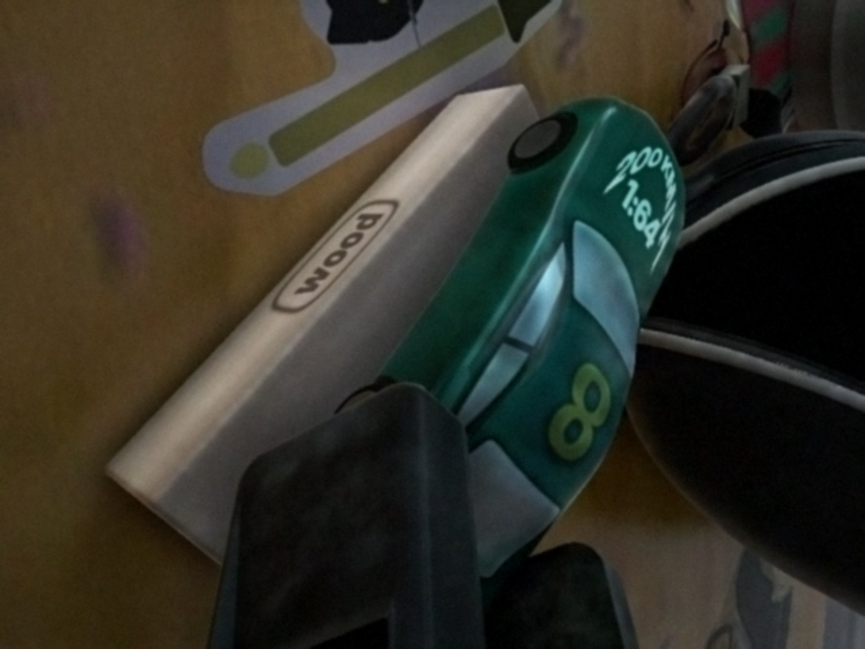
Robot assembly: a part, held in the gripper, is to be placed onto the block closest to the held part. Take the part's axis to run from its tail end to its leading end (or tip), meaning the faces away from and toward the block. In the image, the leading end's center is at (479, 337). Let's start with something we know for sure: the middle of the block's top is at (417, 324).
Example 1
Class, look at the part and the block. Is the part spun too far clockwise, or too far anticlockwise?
anticlockwise

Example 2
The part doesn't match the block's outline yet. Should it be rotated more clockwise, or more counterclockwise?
It should be rotated more clockwise.

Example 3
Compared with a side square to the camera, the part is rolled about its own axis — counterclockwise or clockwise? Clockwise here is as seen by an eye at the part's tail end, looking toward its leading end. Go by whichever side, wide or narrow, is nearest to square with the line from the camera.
clockwise

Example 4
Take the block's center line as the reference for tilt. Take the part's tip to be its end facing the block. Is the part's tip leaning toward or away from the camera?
It's leaning away from the camera.

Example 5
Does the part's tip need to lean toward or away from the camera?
It needs to lean toward the camera.

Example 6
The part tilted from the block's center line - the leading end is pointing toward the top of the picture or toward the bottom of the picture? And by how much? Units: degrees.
down, 1 degree

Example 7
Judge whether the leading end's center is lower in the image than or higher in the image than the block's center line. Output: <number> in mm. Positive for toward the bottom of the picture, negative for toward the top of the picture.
0.3

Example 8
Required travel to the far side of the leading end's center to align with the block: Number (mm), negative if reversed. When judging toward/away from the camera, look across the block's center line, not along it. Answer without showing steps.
-5.5

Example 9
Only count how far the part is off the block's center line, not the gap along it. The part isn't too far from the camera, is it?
Yes, it is.

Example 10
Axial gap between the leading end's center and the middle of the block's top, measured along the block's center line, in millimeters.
6.4 mm

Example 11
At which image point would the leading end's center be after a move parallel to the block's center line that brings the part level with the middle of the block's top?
(446, 331)

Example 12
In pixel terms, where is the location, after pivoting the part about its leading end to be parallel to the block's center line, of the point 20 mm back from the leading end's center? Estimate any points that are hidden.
(609, 359)

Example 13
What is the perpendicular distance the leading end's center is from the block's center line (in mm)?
5.6 mm
